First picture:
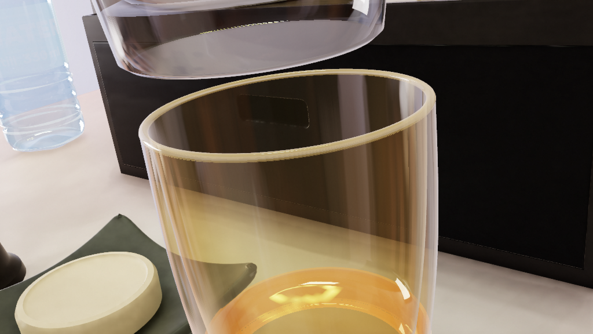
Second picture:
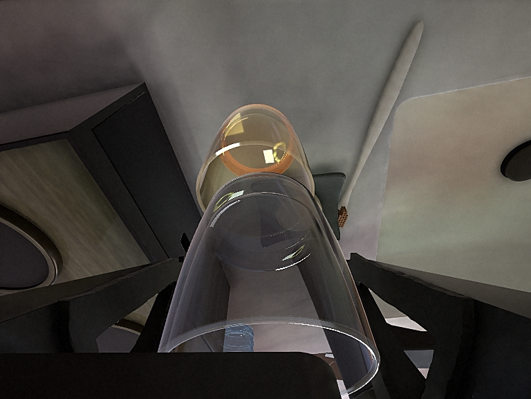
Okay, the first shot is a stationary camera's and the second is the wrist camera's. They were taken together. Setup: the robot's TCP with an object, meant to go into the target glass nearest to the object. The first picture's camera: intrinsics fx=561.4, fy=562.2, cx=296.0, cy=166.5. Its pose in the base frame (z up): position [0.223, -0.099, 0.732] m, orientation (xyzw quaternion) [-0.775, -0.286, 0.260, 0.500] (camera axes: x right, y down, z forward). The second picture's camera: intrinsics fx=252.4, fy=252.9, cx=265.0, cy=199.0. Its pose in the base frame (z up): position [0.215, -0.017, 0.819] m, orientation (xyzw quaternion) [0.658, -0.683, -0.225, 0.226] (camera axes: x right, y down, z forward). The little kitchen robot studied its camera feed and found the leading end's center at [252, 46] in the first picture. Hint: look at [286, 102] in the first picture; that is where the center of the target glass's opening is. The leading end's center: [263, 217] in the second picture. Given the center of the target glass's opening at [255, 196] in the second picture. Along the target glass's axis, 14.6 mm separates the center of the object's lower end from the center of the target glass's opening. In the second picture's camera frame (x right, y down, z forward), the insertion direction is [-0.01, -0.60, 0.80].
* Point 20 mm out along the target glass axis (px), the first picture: [275, 19]
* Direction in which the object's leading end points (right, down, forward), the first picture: [0.12, 0.91, 0.39]
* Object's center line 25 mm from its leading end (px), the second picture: [264, 250]
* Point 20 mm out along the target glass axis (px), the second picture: [254, 218]
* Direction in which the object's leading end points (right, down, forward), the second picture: [-0.03, -0.59, 0.81]
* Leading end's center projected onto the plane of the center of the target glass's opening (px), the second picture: [262, 202]
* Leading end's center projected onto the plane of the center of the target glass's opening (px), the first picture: [260, 105]

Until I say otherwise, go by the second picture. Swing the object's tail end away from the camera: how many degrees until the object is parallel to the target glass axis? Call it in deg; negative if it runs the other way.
1

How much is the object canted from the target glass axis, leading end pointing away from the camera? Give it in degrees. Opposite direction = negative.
1

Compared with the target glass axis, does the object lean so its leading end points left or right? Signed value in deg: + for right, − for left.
-1

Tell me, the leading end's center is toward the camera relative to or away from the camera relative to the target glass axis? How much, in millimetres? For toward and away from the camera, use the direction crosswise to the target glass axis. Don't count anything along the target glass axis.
4 mm away

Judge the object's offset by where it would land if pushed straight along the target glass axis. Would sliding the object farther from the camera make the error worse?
Yes

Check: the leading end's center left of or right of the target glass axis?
Right
